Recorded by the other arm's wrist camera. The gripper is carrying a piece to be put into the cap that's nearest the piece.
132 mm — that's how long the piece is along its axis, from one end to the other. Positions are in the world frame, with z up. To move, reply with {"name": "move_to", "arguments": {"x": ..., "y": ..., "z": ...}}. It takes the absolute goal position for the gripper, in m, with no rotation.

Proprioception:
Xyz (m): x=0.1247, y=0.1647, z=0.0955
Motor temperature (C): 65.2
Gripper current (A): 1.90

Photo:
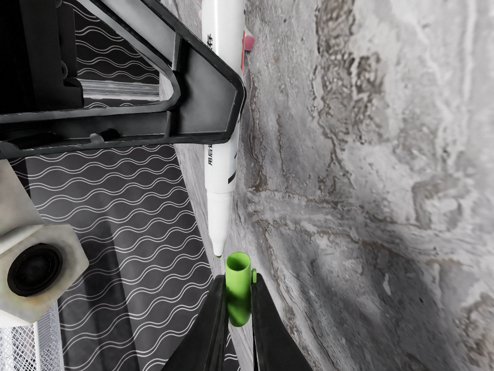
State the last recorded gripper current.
1.90 A
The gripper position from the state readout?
x=0.1247, y=0.1647, z=0.0955
